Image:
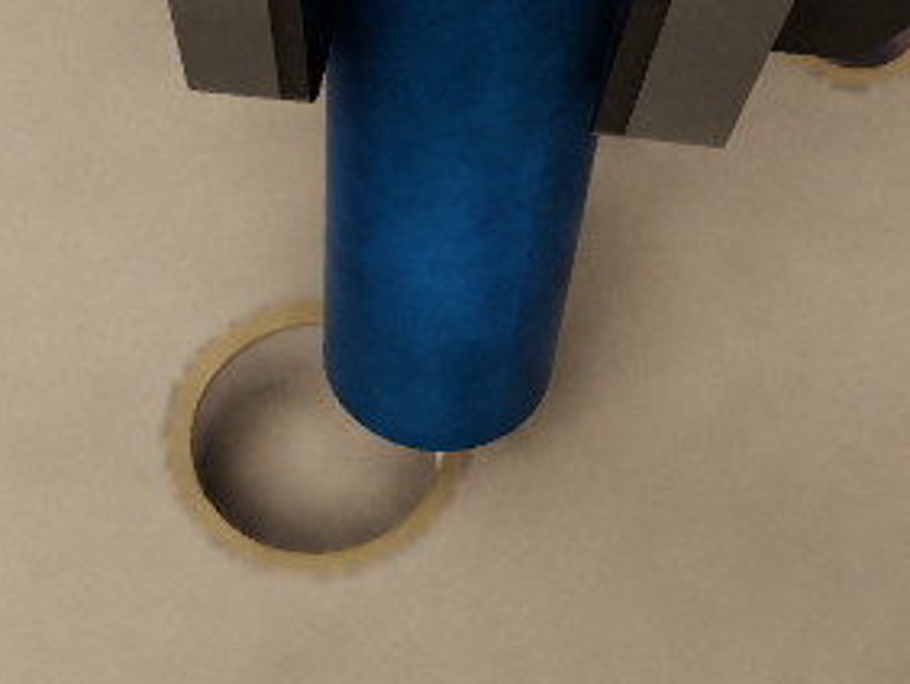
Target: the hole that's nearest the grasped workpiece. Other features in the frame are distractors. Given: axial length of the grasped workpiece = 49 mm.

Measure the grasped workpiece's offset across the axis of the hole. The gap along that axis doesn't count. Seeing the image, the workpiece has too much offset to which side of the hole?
The right
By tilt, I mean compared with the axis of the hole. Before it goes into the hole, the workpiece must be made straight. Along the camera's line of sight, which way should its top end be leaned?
Toward the camera
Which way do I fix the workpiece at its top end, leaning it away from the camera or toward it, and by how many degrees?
Toward the camera, 7°
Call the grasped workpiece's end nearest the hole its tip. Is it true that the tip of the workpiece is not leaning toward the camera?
No
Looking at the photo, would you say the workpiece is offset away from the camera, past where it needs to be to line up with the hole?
Yes
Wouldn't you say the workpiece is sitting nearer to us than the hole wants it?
No
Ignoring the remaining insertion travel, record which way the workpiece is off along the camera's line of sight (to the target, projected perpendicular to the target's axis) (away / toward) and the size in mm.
Away, 4 mm
